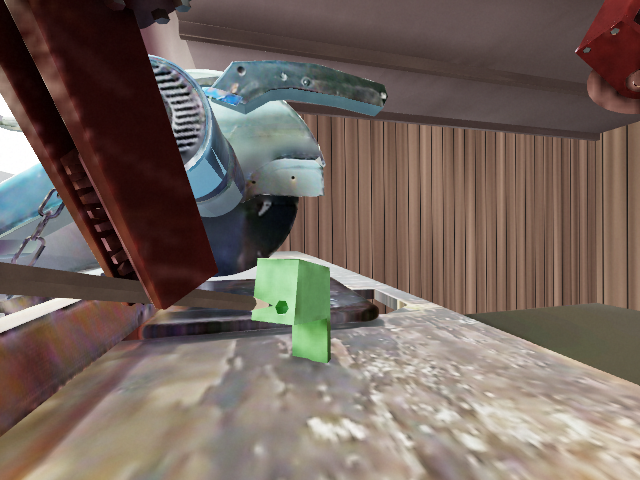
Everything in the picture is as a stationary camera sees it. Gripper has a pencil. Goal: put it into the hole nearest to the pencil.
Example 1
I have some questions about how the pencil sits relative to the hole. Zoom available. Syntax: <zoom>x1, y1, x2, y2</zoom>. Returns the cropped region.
<zoom>200, 260, 300, 360</zoom>
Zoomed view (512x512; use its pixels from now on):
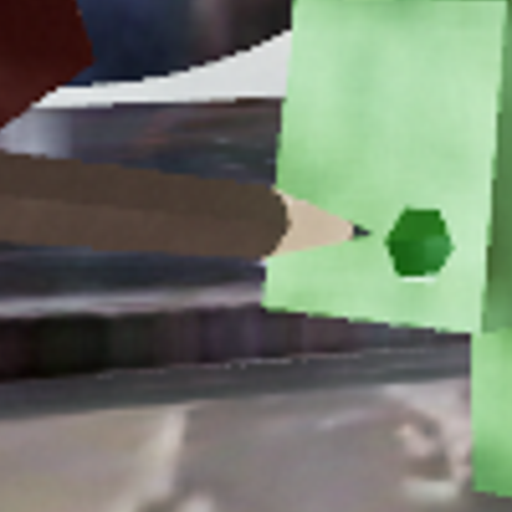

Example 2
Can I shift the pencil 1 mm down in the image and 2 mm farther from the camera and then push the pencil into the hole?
No. That move goes the wrong way. Tilt the pencil's rear end 5° down in the image and 4° closer to the camera, pivoting on its leading end. Move the pencil 1 mm down in the image and 2 mm closer to the camera. Then slide it straight in.

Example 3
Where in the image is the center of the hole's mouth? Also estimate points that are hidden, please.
(419, 244)

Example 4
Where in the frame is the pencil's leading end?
(368, 233)

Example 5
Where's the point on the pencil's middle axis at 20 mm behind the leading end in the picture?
(234, 219)

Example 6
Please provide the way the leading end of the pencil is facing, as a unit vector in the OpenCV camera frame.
[0.43, 0.27, 0.86]

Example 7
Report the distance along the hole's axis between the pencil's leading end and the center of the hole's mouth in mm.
6 mm

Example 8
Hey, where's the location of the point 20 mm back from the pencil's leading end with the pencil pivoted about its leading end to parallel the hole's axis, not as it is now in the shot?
(246, 240)

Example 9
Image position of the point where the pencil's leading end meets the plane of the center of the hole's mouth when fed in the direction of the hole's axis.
(399, 231)
